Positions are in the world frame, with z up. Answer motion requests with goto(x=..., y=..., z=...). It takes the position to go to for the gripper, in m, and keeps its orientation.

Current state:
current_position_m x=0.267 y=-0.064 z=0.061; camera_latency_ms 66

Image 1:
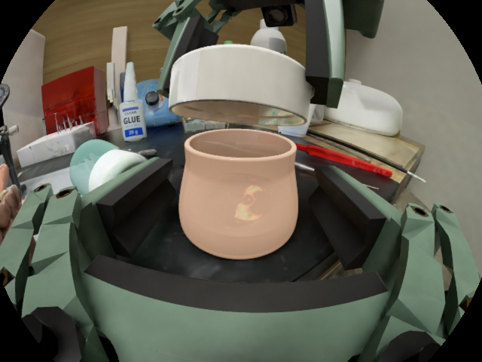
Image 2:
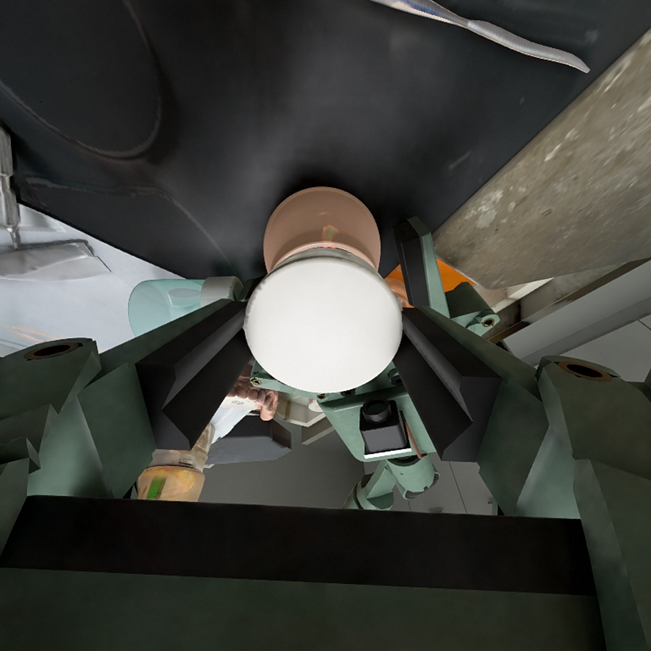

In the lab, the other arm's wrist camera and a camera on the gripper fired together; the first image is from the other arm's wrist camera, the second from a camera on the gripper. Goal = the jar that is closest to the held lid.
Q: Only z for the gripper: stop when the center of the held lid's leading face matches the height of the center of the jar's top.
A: goto(x=0.267, y=-0.064, z=0.050)
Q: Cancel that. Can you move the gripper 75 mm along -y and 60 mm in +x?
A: goto(x=0.327, y=-0.139, z=0.061)
